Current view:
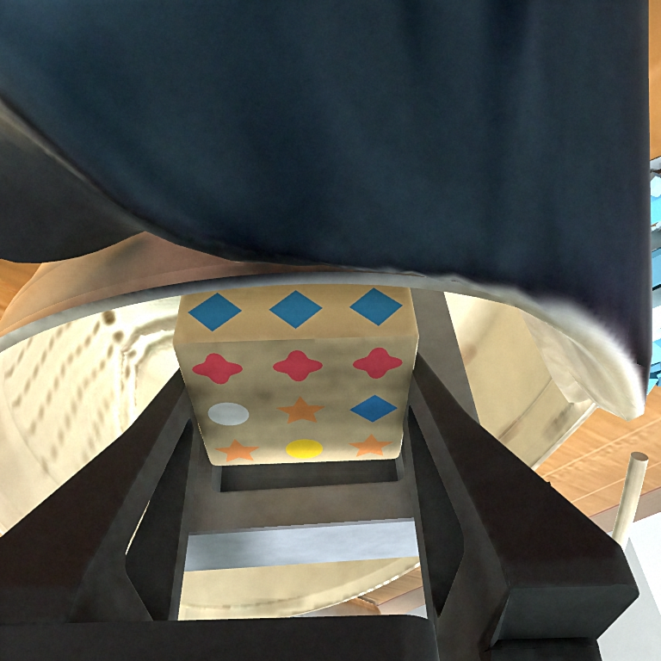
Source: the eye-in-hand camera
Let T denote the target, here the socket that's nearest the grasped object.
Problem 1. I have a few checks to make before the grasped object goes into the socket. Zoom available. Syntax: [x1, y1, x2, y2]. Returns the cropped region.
[130, 240, 470, 580]
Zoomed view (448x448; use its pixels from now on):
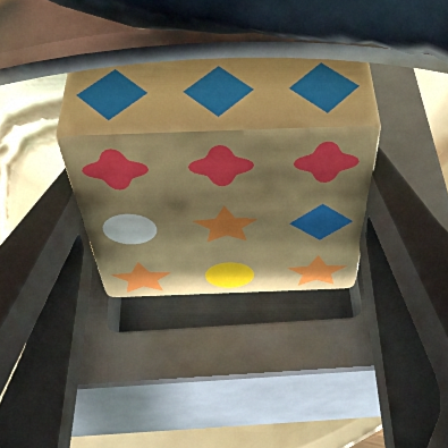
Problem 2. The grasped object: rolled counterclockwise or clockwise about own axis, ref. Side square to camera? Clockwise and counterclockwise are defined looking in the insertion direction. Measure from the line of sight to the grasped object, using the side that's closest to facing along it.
clockwise
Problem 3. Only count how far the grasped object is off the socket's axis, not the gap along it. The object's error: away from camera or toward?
Away from the camera.
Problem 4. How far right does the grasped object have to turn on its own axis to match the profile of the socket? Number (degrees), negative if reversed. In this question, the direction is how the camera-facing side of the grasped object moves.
1
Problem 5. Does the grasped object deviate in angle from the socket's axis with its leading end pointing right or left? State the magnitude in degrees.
0 degrees
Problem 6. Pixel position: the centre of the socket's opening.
x=231, y=218
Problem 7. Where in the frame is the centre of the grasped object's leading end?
x=230, y=195
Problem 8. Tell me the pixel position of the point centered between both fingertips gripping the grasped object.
x=224, y=171
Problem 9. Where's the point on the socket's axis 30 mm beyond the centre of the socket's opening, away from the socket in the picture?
x=225, y=140
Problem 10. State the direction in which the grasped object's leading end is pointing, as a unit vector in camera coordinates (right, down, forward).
[0.01, 0.67, 0.74]
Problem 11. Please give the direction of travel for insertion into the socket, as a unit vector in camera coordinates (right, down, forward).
[0.01, 0.67, 0.74]
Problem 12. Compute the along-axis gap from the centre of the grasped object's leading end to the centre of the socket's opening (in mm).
5.3 mm
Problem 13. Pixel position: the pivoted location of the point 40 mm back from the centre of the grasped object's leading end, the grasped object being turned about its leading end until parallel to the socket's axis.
x=221, y=80
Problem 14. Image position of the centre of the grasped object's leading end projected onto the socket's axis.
x=230, y=205
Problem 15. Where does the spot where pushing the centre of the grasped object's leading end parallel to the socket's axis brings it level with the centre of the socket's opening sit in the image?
x=231, y=207
